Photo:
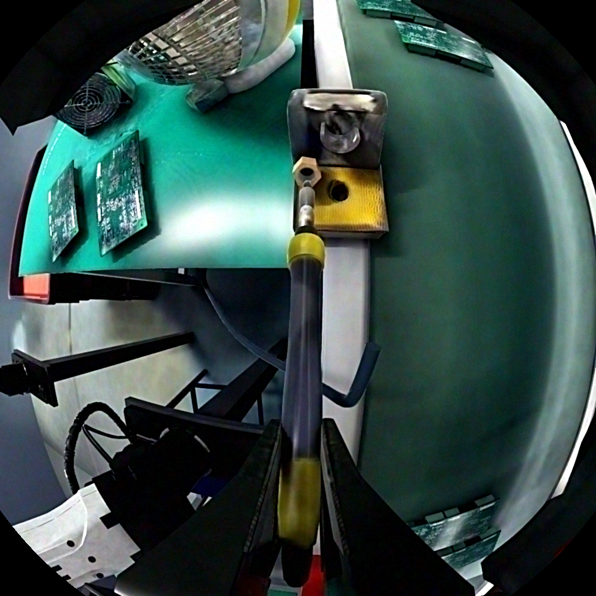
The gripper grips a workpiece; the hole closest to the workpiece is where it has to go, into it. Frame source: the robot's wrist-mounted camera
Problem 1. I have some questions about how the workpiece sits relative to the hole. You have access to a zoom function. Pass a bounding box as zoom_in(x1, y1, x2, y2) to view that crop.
zoom_in(270, 130, 370, 230)
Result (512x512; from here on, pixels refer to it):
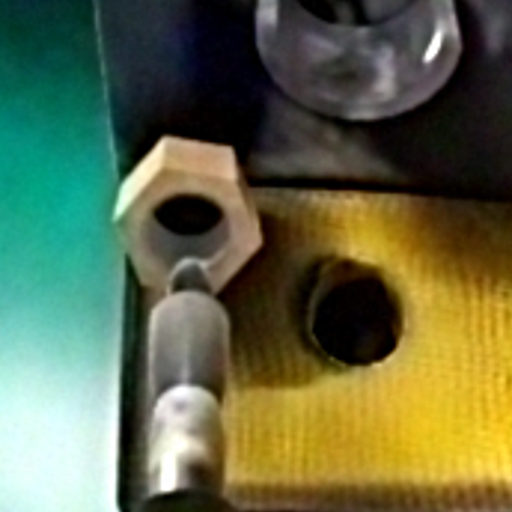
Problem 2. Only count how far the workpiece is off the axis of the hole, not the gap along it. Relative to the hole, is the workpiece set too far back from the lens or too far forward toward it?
Too far back from the lens, 3 mm.
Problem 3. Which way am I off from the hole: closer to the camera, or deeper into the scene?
Deeper into the scene.
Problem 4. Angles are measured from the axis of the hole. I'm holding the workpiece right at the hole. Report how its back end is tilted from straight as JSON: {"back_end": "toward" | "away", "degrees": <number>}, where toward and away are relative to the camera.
{"back_end": "away", "degrees": 14}
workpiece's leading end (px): (190, 262)
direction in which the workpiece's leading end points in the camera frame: [0.03, -0.84, 0.54]
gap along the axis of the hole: 8 mm
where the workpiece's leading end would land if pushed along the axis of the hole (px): (190, 248)
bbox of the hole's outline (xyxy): [145, 193, 230, 271]
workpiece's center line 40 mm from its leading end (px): (188, 426)
